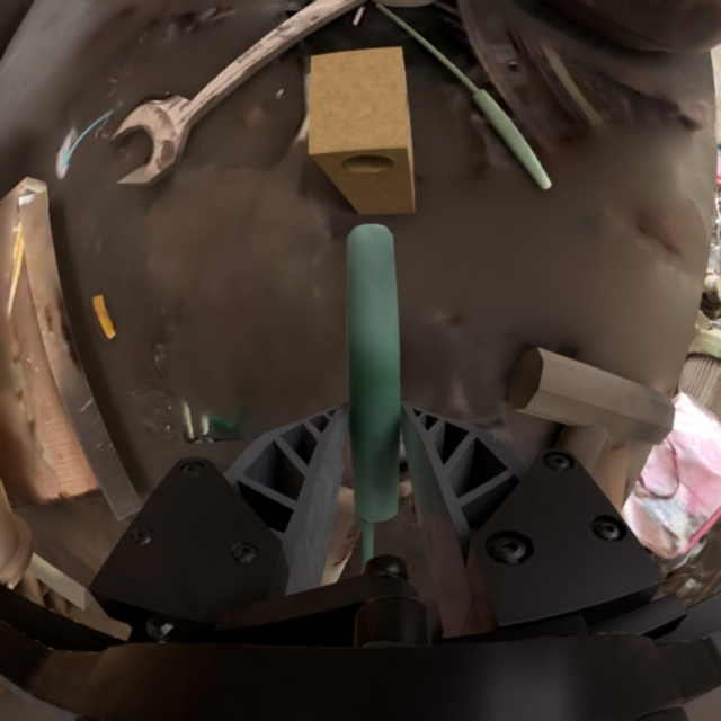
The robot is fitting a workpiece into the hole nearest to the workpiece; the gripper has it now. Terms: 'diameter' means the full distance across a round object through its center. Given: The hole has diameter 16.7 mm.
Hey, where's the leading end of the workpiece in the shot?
x=369, y=226
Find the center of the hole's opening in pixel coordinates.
x=367, y=164
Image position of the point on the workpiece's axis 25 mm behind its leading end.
x=371, y=304
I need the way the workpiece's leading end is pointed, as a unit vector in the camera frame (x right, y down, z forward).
[-0.02, -1.00, -0.05]
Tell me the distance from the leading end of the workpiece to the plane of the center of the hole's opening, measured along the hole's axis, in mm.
20.6
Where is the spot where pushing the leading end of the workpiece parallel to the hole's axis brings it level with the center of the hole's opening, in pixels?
x=368, y=165
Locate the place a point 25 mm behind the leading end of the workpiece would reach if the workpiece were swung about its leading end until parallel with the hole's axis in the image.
x=371, y=305
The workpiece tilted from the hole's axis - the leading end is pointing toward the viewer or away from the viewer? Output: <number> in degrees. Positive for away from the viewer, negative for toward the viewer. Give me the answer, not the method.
7
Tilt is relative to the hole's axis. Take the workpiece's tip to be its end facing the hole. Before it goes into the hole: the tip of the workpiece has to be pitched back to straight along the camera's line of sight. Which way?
Toward the lens
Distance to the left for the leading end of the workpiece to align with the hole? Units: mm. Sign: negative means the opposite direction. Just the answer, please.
0.3
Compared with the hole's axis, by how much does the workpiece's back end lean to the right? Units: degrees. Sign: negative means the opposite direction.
0
